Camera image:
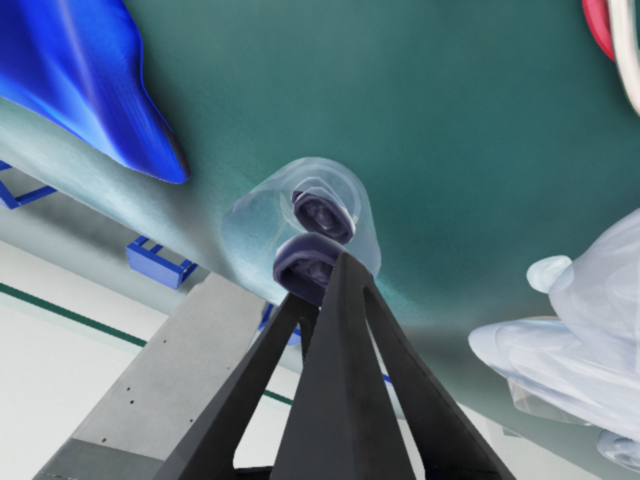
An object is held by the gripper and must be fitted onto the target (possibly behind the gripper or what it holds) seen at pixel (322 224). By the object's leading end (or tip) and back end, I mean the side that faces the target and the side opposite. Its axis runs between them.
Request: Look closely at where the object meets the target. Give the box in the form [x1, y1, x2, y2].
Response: [200, 100, 400, 300]
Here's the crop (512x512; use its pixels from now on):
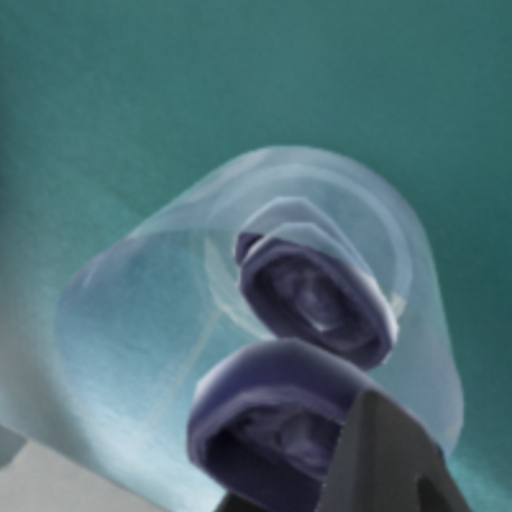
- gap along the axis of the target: 47.0 mm

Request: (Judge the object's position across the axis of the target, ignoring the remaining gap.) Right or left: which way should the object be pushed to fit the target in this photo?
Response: It should be pushed to the left.
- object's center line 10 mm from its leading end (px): (323, 467)

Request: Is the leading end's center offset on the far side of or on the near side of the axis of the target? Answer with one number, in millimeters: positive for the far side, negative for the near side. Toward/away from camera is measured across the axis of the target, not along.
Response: -16.3

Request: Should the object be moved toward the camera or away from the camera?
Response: away from the camera
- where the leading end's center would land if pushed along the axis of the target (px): (362, 285)
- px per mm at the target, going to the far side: 2.7
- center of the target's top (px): (314, 319)
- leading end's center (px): (323, 423)
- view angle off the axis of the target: 41°
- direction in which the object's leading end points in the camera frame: [0.03, -0.69, 0.72]

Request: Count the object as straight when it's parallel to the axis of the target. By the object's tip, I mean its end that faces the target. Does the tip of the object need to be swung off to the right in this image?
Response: Yes.

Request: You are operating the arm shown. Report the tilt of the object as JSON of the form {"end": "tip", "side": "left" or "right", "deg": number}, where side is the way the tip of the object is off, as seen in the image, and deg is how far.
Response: {"end": "tip", "side": "left", "deg": 12}
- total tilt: 12°
